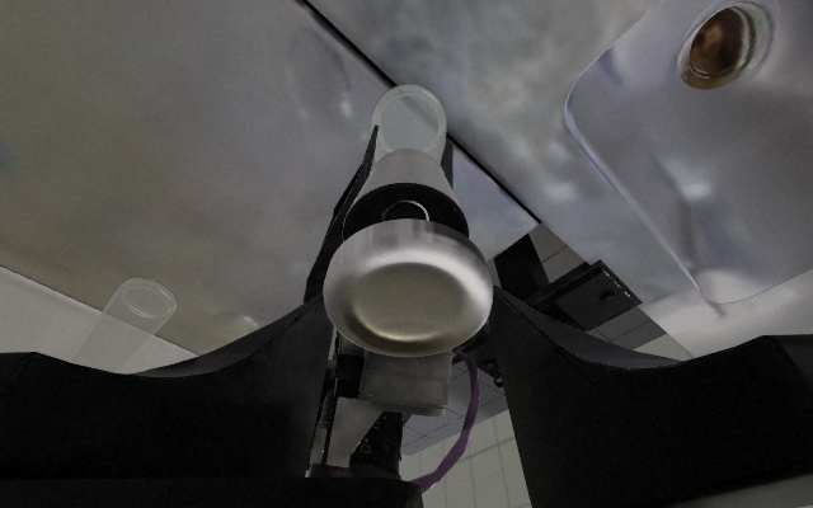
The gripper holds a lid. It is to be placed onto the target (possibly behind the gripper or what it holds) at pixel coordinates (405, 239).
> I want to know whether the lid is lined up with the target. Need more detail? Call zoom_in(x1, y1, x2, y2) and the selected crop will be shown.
zoom_in(260, 80, 550, 370)
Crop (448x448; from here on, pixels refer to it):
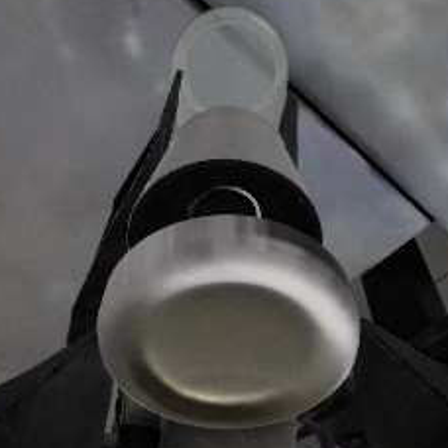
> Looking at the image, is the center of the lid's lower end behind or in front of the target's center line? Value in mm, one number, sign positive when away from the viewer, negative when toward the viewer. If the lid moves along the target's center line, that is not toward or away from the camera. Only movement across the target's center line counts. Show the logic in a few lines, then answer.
Leading end at (228, 318), target at (225, 247)
Gap along the axis ≈ 36.8 mm
Pushed straight on, it lands at (229, 238)
Its miss has a component of 8.7 px toward the viewer
Scale that way ≈ 2.61 px/mm
Offset = 8.7 / 2.61 = 3.3 mm
Answer: -3.3
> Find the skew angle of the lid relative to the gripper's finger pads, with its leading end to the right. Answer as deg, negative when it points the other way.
-1
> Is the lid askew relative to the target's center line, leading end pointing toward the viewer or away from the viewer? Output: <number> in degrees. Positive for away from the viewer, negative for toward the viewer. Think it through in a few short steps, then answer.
If it were straight, the lid would be seen about 43° from end-on
It's seen about 44° from end-on
Its rear end leans 44 - 43 = 1° away from the viewer, so its leading end points toward the viewer
Answer: -1
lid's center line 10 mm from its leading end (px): (228, 346)
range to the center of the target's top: 17.8 cm
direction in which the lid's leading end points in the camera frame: [0.00, -0.63, 0.78]
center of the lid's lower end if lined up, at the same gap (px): (222, 327)
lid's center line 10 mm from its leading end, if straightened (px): (227, 346)
